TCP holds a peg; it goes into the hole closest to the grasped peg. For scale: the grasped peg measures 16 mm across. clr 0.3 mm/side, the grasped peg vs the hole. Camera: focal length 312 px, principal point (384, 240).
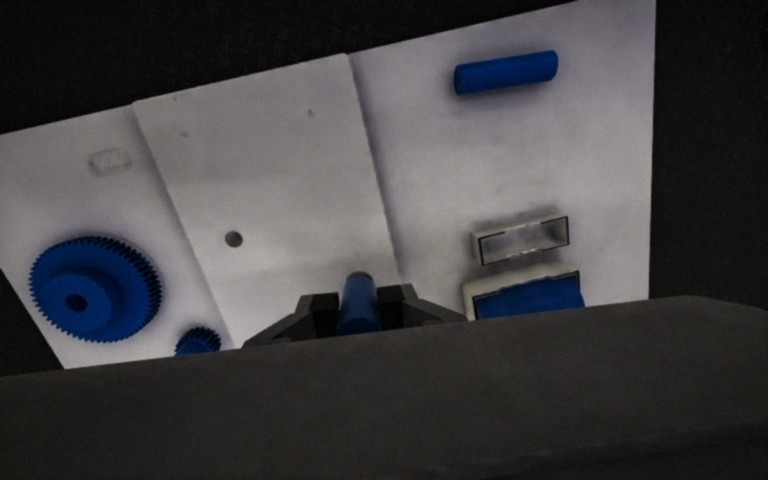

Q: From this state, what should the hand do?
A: Tilt the peg's rear end 6° further from the camera, pivoting on its leading end. Shift the peg 10.0 mm further from the camera. Then guide it straight in.

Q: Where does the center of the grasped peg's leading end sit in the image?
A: (359, 291)

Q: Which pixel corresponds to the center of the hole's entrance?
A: (359, 284)

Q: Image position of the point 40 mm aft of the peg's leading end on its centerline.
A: (359, 329)

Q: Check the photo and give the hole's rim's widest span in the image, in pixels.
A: 29 px

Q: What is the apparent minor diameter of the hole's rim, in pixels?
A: 26 px

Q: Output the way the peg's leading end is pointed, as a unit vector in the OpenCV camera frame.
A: [-0.07, -0.17, 0.98]

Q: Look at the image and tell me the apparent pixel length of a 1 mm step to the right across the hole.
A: 1.7

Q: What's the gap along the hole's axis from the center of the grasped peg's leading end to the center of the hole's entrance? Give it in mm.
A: 29.9 mm

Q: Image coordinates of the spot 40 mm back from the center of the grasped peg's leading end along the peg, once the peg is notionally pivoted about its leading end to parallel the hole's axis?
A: (361, 340)

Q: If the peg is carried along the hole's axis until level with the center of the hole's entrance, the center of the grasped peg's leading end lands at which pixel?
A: (359, 268)
